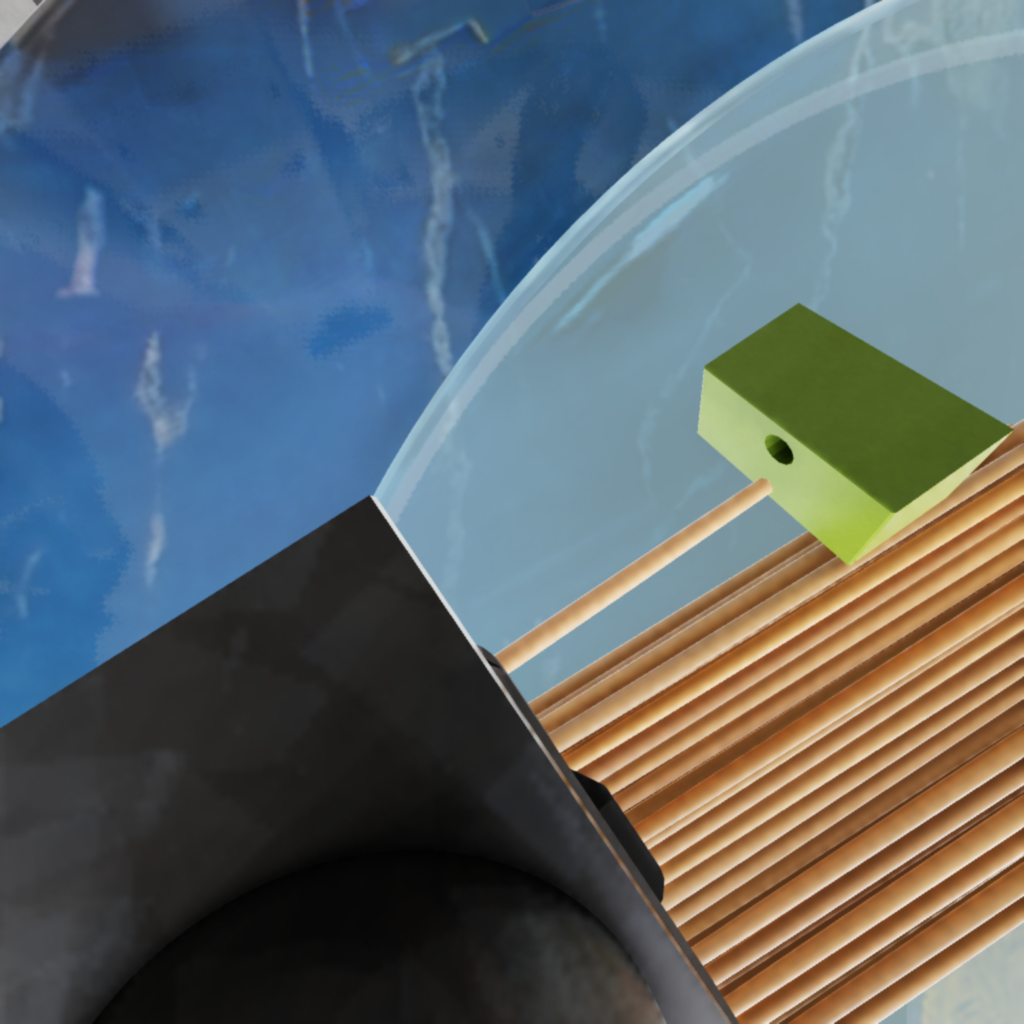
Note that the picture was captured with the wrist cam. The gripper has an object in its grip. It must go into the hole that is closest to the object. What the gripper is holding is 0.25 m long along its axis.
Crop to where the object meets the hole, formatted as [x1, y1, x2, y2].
[670, 380, 870, 580]
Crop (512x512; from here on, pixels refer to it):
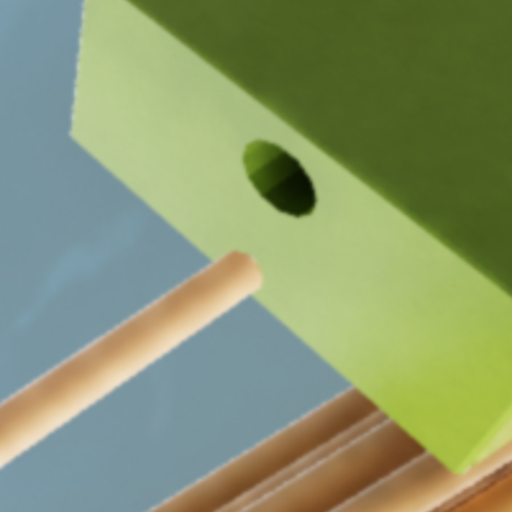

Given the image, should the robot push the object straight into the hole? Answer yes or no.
No. Shift the object 6.4 mm up in the image and 7.4 mm away from the camera. Then guide it straight in.

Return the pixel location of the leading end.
(249, 265)

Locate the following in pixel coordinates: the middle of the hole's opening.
(278, 178)

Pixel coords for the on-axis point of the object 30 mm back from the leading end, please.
(37, 409)

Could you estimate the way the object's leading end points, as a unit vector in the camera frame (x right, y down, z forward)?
[0.83, -0.55, 0.05]

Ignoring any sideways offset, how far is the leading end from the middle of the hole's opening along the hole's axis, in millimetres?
13.6 mm

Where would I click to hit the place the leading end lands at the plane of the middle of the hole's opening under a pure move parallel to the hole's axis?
(344, 200)
